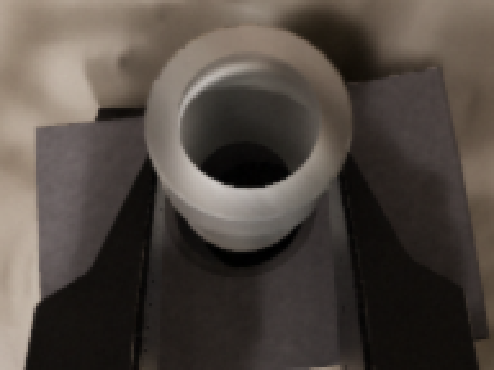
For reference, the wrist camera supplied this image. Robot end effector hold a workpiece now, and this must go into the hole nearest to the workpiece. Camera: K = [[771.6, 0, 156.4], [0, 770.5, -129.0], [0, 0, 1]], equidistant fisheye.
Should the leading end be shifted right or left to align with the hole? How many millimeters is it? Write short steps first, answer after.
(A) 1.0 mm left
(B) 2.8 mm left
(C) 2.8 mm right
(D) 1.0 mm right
Leading end at (243, 188), hole at (239, 202)
Gap along the axis ≈ 15.4 mm
Pushed straight in, it lands at (255, 200)
Its miss has a component of 15.9 px right
Scale that way ≈ 5.59 px/mm
Offset = 15.9 / 5.59 = 2.8 mm
Answer: B

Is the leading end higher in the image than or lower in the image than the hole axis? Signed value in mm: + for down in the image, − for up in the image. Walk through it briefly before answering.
Leading end at (243, 188), hole at (239, 202)
Gap along the axis ≈ 15.4 mm
Pushed straight in, it lands at (255, 200)
Its miss has a component of 0.6 px up in the image
Scale that way ≈ 5.42 px/mm
Offset = 0.6 / 5.42 = 0.1 mm
Answer: -0.1

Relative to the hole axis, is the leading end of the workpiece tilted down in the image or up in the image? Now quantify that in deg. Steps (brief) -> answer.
Leading end at (243, 188)
30 mm back along its center line: (247, 144)
If it were straight, that would be at (210, 155)
The difference has a component of 9.1 px up in the image
At about 7.82 px/mm, that's 9.1 / 7.82 = 1.2 mm
Its tail end leans asin(1.2 / 30) = 2° that way, so its leading end points down in the image
Answer: down, 2 deg

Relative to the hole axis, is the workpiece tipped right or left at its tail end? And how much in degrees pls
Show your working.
Leading end at (243, 188)
30 mm back along its center line: (247, 144)
If it were straight, that would be at (210, 155)
The difference has a component of 36.6 px right
At about 8.08 px/mm, that's 36.6 / 8.08 = 4.5 mm
Its tail end leans asin(4.5 / 30) = 9° that way, so its leading end points left
Answer: right, 9 deg
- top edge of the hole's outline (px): (237, 138)
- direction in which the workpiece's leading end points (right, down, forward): [0.09, 0.56, 0.82]
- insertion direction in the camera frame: [0.24, 0.52, 0.82]
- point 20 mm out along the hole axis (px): (221, 186)
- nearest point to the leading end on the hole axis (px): (225, 190)
